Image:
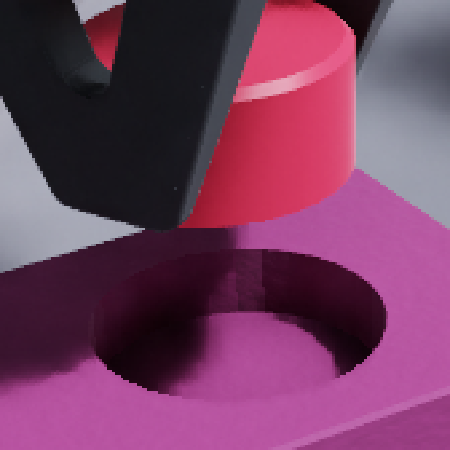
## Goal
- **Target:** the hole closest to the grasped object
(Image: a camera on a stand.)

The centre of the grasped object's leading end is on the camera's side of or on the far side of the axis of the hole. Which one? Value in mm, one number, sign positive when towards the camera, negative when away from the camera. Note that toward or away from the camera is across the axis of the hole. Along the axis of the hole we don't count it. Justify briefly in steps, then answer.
Leading end at (212, 162), hole at (236, 319)
Gap along the axis ≈ 15.9 mm
Pushed straight in, it lands at (220, 293)
Its miss has a component of 27.0 px away from the camera
Scale that way ≈ 4.6 px/mm
Offset = 27.0 / 4.6 = 5.9 mm
Answer: -5.9
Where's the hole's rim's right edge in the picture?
(386, 311)
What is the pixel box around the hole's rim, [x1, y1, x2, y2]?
[88, 248, 386, 400]
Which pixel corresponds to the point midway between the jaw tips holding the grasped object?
(205, 155)
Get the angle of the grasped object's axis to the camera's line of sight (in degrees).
65
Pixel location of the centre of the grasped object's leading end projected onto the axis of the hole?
(229, 186)
